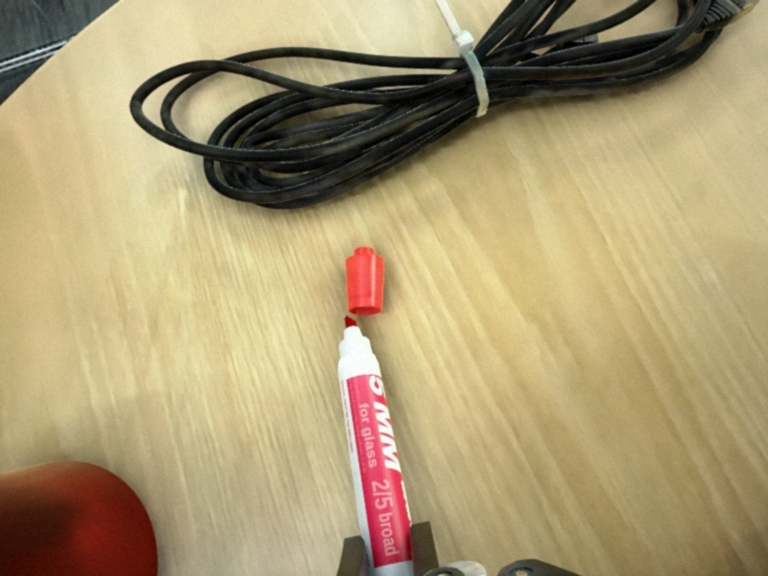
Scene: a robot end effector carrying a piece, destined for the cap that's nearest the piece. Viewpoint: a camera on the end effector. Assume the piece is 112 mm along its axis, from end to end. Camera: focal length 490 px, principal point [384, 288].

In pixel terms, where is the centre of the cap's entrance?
[364, 310]
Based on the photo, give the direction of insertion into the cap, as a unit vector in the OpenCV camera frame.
[-0.02, -0.95, 0.33]
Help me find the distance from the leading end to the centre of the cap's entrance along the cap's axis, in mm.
4
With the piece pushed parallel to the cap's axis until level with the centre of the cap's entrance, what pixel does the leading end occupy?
[348, 308]
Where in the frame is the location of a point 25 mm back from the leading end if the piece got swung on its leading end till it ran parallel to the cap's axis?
[347, 375]
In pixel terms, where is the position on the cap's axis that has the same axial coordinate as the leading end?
[364, 319]
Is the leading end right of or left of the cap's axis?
left
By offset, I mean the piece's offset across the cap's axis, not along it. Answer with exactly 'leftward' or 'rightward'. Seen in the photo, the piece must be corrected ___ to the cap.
rightward
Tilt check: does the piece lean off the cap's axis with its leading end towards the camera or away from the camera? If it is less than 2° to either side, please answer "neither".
away
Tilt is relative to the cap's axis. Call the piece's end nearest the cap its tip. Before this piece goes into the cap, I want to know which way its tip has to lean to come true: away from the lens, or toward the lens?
Toward the lens
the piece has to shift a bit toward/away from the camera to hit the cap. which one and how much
away, 3 mm
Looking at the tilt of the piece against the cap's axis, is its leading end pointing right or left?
left
